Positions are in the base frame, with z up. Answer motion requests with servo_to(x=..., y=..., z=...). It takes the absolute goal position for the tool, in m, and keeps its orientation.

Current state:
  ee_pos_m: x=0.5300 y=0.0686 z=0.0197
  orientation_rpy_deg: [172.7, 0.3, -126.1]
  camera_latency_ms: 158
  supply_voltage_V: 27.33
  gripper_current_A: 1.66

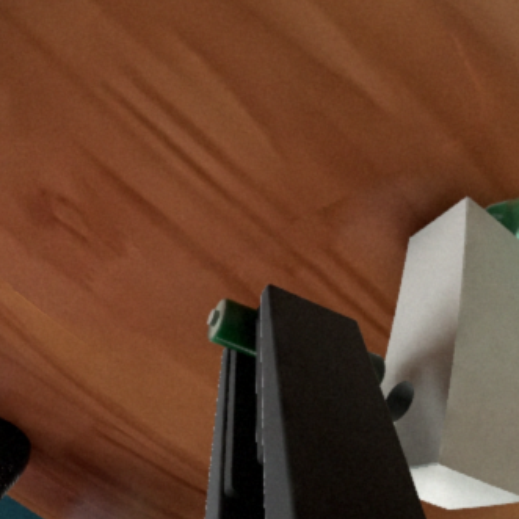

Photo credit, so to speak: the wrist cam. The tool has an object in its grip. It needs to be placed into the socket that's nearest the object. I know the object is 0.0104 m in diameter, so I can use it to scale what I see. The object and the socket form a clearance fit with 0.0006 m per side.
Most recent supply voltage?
27.33 V

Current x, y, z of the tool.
x=0.5300 y=0.0686 z=0.0197
